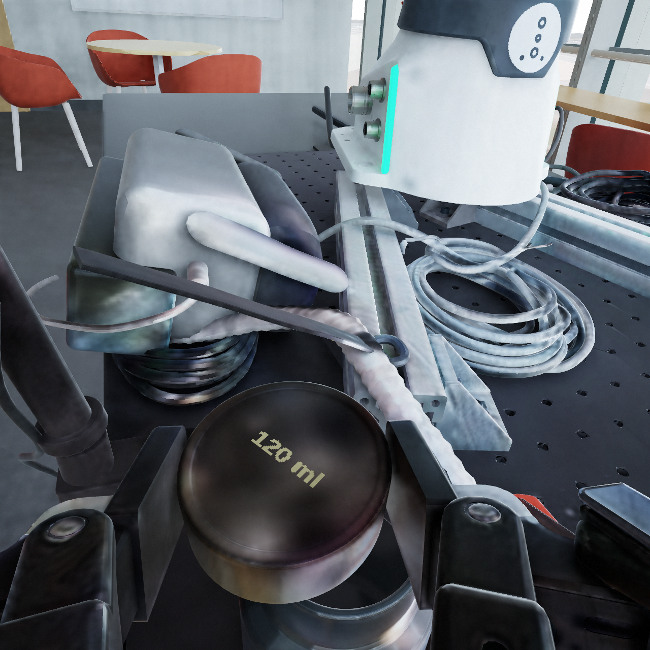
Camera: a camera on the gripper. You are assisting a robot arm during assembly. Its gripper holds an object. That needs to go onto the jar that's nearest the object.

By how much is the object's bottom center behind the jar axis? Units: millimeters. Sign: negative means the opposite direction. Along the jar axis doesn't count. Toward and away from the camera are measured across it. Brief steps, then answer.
Bottom at [287, 498], jar at [345, 528]
Gap along the axis ≈ 17.0 mm
Pushed straight on, it lands at [286, 539]
Its miss has a component of 15.3 px toward the viewer
Scale that way ≈ 3.34 px/mm
Offset = 15.3 / 3.34 = 4.6 mm
So: -4.6

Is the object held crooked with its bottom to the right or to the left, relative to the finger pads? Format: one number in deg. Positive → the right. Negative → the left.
-1

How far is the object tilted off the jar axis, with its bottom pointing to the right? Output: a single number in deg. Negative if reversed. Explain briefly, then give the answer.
Bottom at [287, 498]
10 mm back along its center line: [287, 474]
If it were straight, that would be at [287, 470]
The difference has a component of 0.3 px to the left
At about 4.26 px/mm, that's 0.3 / 4.26 = 0.1 mm
Its top leans asin(0.1 / 10) = 1° that way, so its bottom points to the right
So: 1

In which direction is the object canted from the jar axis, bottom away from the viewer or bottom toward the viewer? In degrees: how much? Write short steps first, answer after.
If it were straight, the object would be seen about 38° from end-on
It's seen about 32° from end-on
Its top leans 38 - 32 = 6° toward the viewer, so its bottom points away from the viewer
So: Away, 6 degrees

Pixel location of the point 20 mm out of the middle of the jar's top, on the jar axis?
[350, 479]

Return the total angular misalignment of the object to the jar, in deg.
6 degrees
